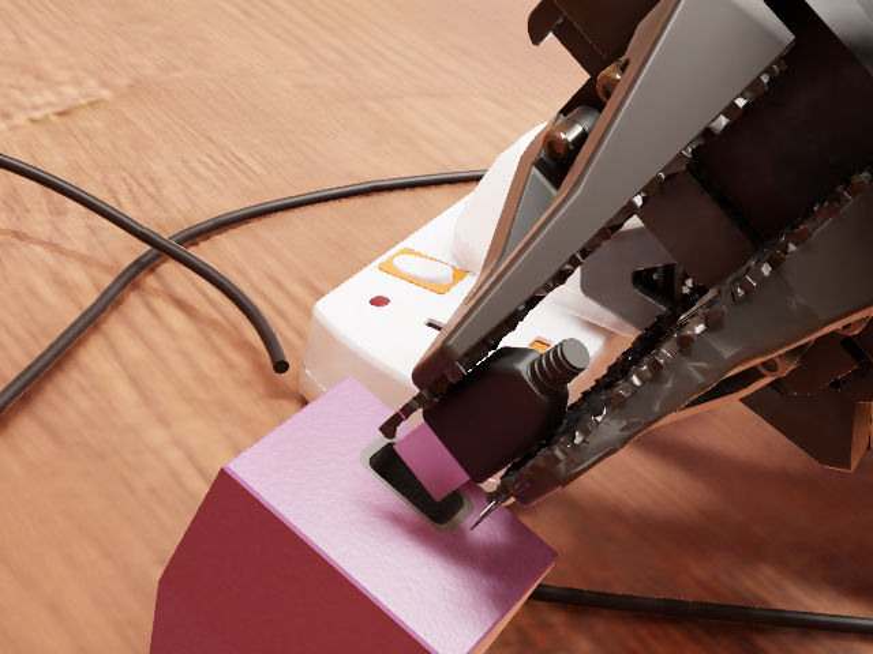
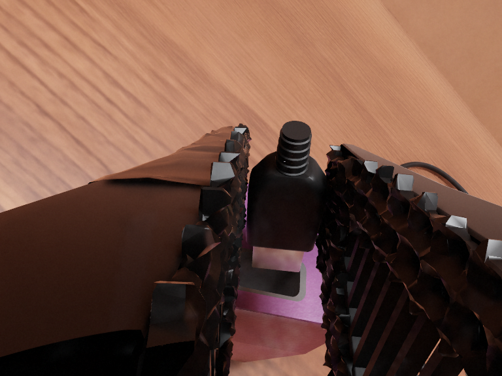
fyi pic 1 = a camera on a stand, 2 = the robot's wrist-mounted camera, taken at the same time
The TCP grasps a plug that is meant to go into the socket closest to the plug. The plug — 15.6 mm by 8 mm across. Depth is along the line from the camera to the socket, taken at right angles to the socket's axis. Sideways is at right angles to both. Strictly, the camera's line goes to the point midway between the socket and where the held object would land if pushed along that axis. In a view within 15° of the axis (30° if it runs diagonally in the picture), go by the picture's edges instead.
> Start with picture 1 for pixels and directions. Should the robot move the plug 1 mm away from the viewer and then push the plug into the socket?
No. Swing the plug's rear end 12.8° to the left and 9.4° away from the viewer, pivoting on its leading end. Then make that move, and guide it straight in.

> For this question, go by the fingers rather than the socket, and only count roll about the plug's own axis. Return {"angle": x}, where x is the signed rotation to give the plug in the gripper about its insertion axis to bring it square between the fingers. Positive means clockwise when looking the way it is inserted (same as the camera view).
{"angle": -2.4}
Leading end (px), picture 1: [422, 467]
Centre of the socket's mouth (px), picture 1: [416, 482]
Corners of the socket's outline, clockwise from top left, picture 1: [363, 462], [393, 437], [468, 502], [440, 528]
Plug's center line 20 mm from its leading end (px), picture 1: [489, 418]
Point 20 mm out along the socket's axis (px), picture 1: [468, 405]
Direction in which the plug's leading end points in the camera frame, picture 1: [-0.54, 0.46, 0.71]
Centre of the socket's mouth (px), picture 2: [268, 274]
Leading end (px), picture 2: [276, 262]
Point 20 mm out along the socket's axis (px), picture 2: [296, 241]
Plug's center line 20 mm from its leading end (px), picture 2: [283, 213]
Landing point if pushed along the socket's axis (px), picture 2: [270, 268]
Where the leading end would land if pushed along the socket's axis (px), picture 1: [410, 485]

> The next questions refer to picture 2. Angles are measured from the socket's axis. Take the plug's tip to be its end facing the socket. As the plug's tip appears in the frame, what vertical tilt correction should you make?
Tip tilted up

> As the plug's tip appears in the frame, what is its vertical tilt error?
Tip tilted down
